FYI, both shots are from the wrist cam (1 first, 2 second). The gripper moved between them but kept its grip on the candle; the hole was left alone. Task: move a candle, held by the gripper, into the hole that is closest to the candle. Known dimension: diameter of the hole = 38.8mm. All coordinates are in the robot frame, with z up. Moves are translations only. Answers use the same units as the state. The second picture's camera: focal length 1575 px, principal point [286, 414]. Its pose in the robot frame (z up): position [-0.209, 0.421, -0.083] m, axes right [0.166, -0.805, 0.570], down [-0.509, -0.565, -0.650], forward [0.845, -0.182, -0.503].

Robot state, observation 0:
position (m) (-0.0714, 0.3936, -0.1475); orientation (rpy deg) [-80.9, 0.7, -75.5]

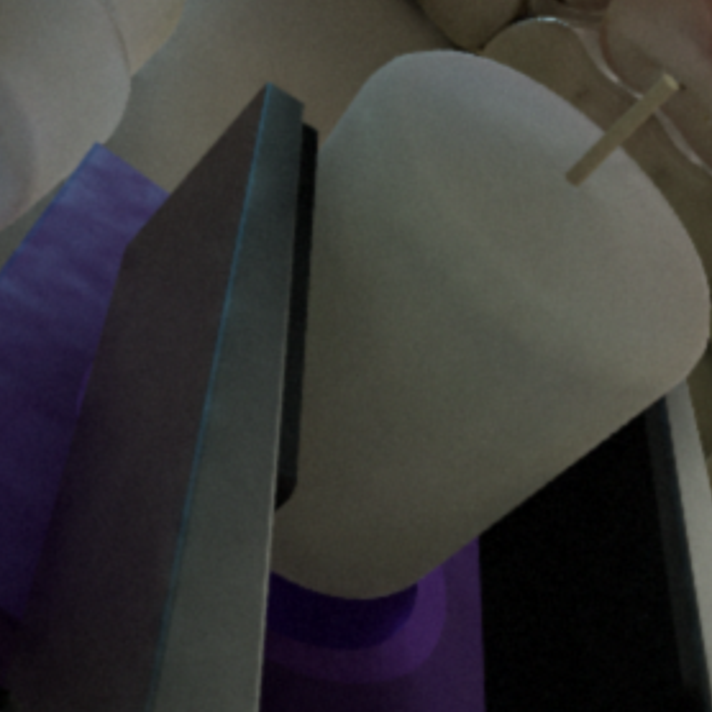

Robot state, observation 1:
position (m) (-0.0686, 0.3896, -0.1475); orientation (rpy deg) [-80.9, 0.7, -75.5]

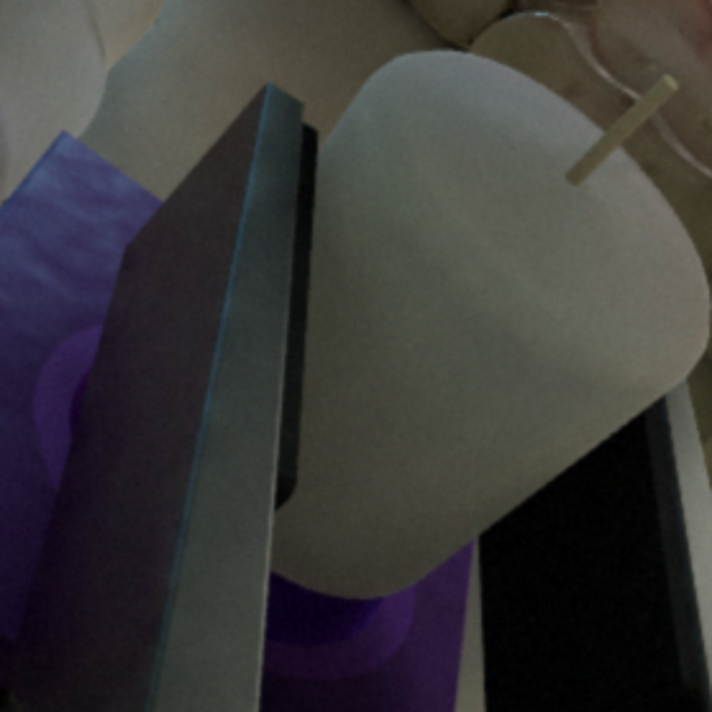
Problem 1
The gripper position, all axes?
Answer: (-0.0686, 0.3896, -0.1475)

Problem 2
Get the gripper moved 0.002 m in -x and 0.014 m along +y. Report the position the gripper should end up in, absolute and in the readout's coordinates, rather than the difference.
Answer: (-0.0706, 0.4036, -0.1475)
